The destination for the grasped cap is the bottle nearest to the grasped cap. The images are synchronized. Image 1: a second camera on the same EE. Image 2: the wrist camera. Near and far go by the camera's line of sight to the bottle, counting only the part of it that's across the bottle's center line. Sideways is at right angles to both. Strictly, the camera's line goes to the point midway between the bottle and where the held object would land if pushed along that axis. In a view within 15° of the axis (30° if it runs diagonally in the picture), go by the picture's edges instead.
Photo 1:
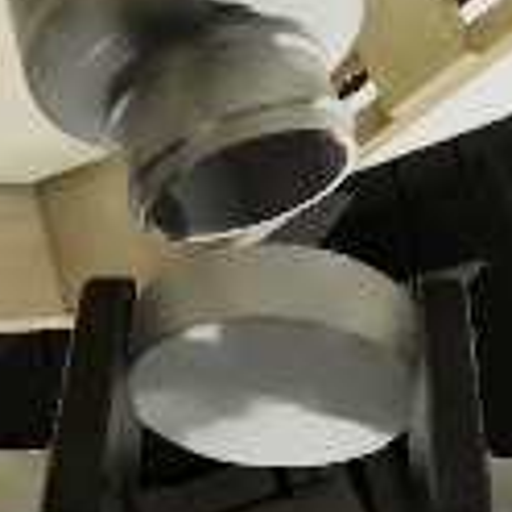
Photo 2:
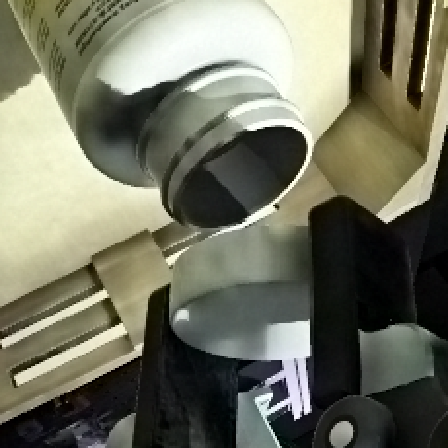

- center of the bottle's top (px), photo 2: [245, 179]
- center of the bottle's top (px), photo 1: [251, 189]
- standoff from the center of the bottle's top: 23.8 mm
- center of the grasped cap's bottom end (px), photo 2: [273, 275]
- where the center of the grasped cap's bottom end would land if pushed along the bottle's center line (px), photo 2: [218, 189]
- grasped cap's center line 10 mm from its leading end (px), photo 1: [272, 395]
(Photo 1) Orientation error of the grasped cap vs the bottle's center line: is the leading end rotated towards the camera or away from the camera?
away
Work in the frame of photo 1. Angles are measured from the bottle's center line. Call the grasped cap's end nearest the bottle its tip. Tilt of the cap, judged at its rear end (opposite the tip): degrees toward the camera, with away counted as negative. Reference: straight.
21°
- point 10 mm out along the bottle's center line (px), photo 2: [268, 213]
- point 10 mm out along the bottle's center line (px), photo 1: [271, 249]
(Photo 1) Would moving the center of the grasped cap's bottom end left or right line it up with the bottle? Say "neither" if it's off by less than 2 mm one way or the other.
right
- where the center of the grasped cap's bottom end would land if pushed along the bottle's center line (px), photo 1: [224, 182]
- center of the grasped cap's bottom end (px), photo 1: [276, 333]
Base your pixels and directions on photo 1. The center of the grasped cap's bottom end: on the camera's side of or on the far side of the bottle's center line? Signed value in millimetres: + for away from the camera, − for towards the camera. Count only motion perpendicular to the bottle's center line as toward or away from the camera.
-6.0
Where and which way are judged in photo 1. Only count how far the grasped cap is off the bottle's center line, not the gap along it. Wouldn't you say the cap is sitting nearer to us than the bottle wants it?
Yes
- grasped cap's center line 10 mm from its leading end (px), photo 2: [275, 321]
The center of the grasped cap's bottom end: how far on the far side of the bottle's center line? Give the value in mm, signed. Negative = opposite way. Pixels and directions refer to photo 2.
-3.1
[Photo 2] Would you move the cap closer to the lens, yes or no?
No
